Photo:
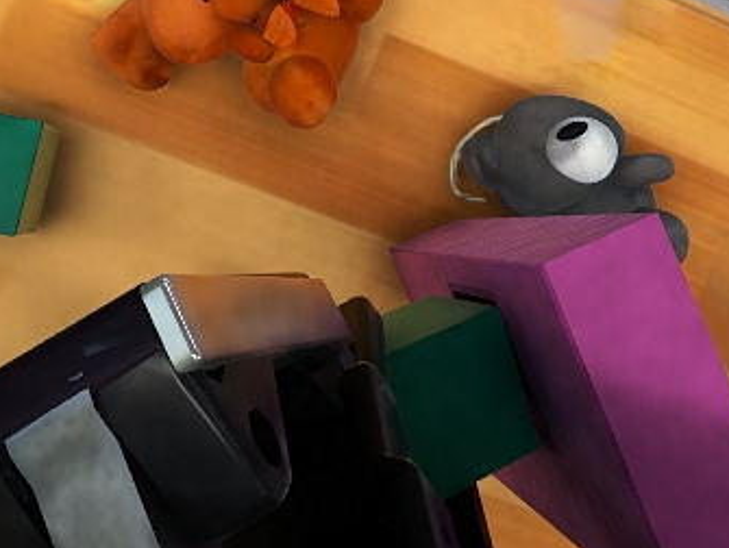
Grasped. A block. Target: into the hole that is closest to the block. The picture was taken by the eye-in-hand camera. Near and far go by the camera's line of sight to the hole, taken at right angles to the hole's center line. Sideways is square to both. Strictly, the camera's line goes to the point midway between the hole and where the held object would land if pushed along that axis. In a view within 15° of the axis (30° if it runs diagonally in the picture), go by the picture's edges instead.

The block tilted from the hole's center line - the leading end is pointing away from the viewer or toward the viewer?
Away
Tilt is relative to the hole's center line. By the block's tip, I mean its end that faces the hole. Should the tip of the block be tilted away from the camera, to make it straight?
No
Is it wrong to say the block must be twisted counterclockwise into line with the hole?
No
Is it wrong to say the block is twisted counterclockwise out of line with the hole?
Yes
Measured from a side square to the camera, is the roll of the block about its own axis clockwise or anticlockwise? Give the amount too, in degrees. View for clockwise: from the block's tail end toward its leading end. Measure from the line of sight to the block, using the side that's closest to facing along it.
Clockwise, 20 degrees
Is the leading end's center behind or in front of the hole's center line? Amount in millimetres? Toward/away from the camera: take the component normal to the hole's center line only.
In front, 5 mm
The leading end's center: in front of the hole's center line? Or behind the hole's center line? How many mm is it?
In front, 5 mm
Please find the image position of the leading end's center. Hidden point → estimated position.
(482, 365)
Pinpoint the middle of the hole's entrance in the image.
(497, 360)
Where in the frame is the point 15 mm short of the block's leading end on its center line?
(422, 393)
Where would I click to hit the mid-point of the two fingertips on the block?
(371, 400)
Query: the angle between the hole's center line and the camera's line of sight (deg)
76 degrees
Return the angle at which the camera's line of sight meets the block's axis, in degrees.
65 degrees
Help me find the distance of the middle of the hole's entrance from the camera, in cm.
19.9 cm
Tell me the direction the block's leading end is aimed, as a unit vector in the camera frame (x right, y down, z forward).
[0.88, -0.25, 0.41]
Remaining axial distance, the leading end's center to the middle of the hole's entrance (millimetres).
5 mm
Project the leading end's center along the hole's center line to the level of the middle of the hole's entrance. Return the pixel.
(502, 355)
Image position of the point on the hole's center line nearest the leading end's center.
(478, 369)
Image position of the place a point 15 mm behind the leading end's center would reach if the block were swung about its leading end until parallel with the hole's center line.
(419, 395)
